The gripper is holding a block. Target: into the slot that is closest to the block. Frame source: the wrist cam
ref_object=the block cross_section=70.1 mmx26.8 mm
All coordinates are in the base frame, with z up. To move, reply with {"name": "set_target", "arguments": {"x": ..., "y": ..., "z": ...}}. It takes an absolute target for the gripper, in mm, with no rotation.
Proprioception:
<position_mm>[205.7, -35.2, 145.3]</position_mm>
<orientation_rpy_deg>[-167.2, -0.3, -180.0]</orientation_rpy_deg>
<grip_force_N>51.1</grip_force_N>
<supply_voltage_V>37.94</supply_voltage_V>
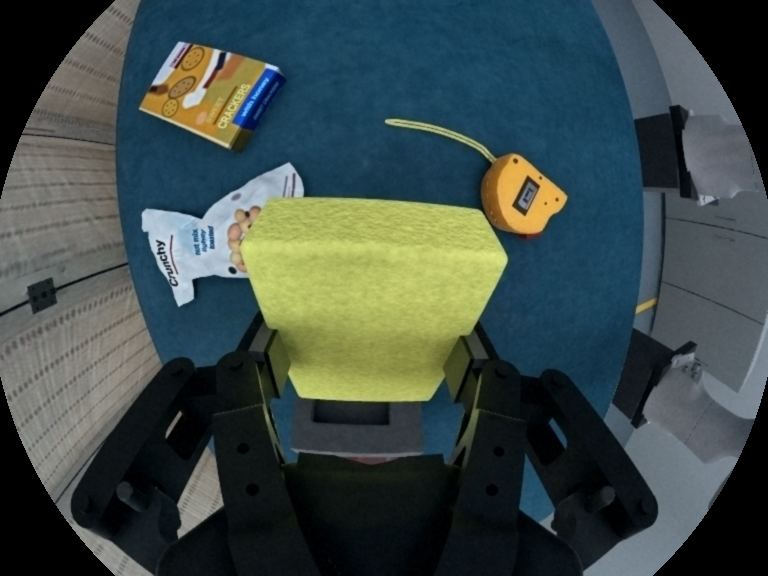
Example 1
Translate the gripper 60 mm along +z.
{"name": "set_target", "arguments": {"x": 205.7, "y": -35.2, "z": 205.3}}
